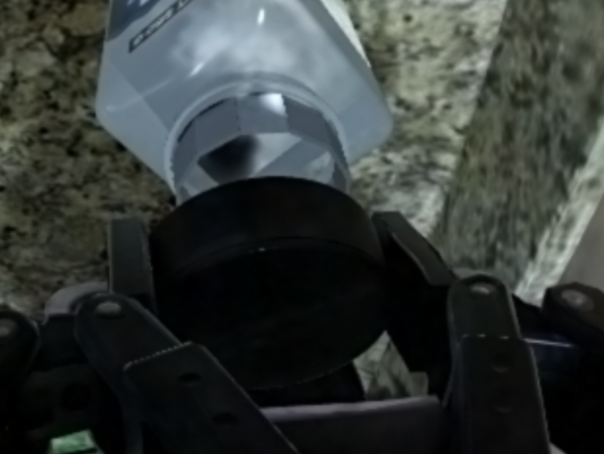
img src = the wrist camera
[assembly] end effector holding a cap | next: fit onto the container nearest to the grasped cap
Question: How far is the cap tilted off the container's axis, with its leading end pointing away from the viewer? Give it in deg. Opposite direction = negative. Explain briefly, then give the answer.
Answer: Leading end at (260, 260)
10 mm back along its center line: (266, 295)
If it were straight, that would be at (264, 293)
The difference has a component of 3.2 px away from the viewer
At about 2.97 px/mm, that's 3.2 / 2.97 = 1.1 mm
Its rear end leans asin(1.1 / 10) = 6° that way, so its leading end points toward the viewer
So: -6
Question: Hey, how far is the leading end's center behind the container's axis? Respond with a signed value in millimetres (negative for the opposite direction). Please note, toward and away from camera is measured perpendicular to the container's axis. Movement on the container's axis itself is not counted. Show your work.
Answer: Leading end at (260, 260), container at (264, 200)
Gap along the axis ≈ 34.1 mm
Pushed straight on, it lands at (247, 166)
Its miss has a component of 36.1 px toward the viewer
Scale that way ≈ 2.83 px/mm
Offset = 36.1 / 2.83 = 12.8 mm
So: -12.8
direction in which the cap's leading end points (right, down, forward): [-0.04, -0.78, 0.62]
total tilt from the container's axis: 6°
